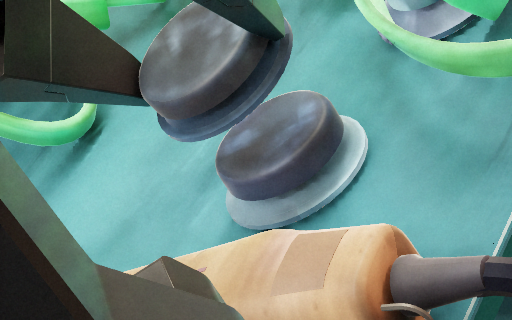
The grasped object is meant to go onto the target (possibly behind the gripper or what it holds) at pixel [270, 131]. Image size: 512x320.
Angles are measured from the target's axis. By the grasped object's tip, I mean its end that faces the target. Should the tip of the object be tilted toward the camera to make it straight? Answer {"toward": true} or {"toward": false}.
{"toward": true}
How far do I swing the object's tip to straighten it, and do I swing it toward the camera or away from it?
4.3°, toward the camera
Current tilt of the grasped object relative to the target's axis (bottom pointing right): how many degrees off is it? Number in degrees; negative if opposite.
8.9
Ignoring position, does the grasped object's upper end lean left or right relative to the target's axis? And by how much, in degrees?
Left, 8.9°
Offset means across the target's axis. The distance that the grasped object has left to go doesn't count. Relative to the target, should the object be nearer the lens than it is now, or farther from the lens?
Farther
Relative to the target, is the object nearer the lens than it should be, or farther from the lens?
Nearer
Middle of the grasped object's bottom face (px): (226, 77)
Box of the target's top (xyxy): [214, 87, 326, 176]
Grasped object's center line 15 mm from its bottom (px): (200, 49)
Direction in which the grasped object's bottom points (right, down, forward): [0.59, 0.59, 0.55]
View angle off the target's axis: 60.6°
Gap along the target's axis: 29.1 mm
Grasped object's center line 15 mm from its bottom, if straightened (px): (204, 44)
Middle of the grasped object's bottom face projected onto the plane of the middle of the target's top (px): (268, 139)
